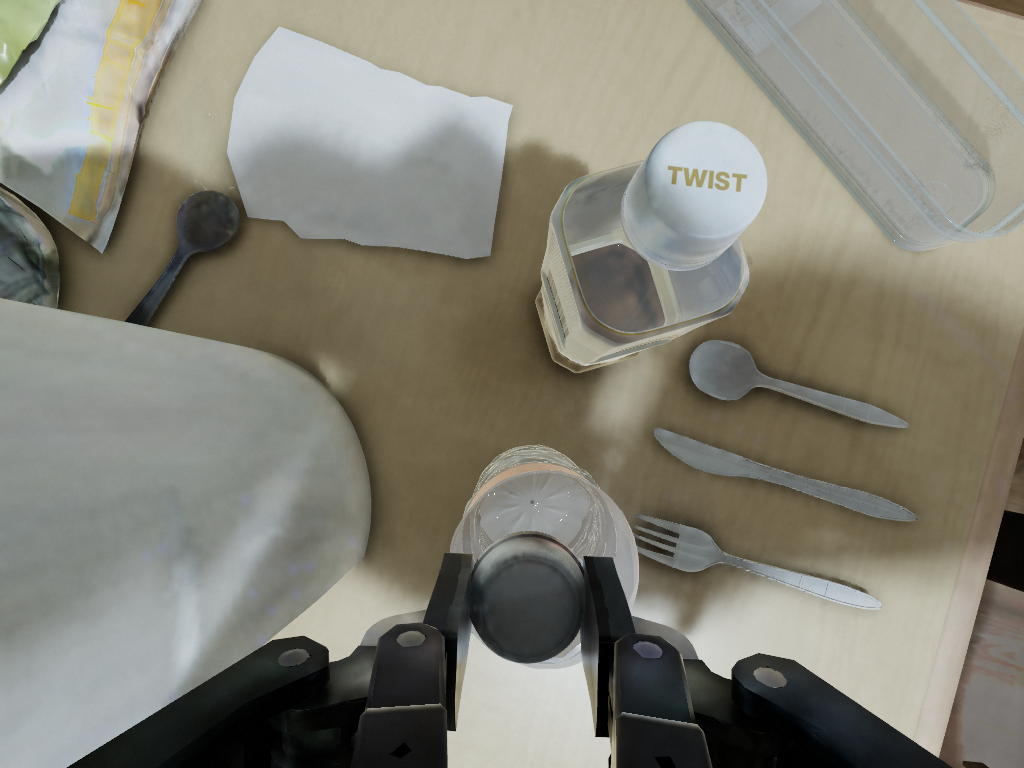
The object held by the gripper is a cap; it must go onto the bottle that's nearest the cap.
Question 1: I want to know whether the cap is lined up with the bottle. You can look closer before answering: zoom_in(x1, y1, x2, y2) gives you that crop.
zoom_in(390, 430, 700, 740)
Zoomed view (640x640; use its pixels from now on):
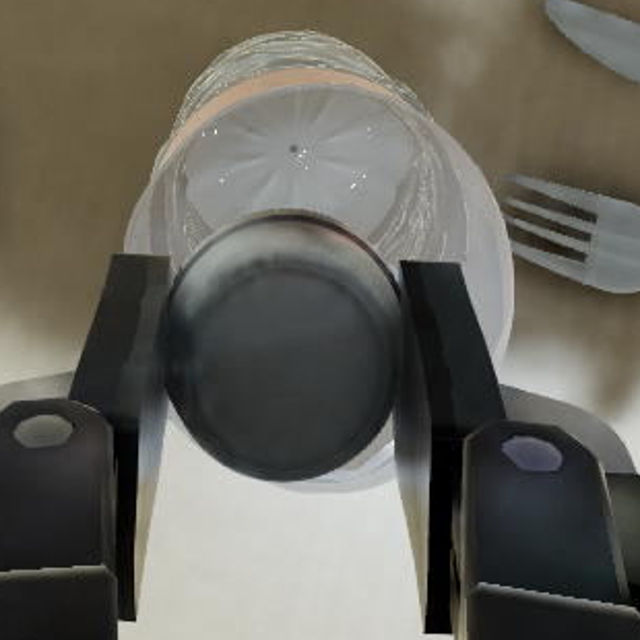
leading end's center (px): x=283, y=333
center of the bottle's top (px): x=330, y=386
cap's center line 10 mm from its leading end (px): x=285, y=363
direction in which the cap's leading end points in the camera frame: [0.00, 0.02, 1.00]
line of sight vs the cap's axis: 18°
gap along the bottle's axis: 8.7 mm
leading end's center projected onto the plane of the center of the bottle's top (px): x=281, y=312
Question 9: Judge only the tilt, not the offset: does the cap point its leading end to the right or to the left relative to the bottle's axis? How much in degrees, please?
0°
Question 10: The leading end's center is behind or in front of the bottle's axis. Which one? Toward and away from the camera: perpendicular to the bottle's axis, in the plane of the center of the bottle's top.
in front
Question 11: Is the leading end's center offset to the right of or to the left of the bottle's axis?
left
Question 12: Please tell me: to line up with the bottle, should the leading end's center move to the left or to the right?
right
